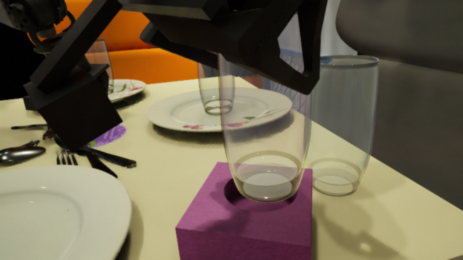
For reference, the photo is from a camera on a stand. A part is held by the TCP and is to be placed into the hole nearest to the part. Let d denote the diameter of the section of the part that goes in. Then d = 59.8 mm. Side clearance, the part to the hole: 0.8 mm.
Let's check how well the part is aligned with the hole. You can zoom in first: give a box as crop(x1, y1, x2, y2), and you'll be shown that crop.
crop(190, 50, 390, 250)
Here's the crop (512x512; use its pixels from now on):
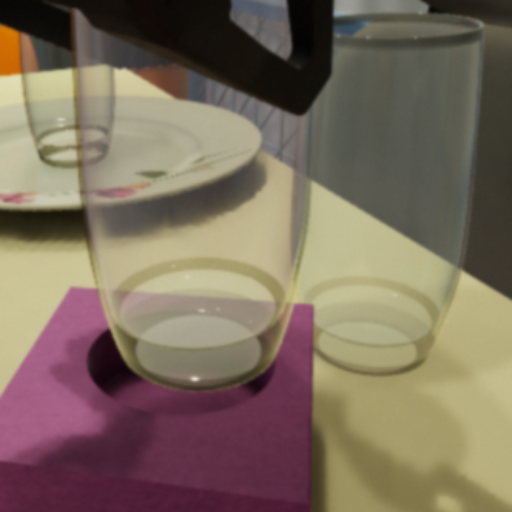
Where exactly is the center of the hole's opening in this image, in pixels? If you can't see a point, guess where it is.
[180, 356]
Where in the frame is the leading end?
[198, 347]
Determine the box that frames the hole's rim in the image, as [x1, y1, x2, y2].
[86, 309, 275, 414]
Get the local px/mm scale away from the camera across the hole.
1.7
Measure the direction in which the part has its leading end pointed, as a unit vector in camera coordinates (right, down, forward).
[0.07, 0.92, 0.39]
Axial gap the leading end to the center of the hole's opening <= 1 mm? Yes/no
No
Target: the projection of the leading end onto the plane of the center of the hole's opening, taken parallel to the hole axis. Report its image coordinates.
[198, 358]
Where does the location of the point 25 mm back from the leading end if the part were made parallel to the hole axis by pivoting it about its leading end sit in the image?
[196, 279]
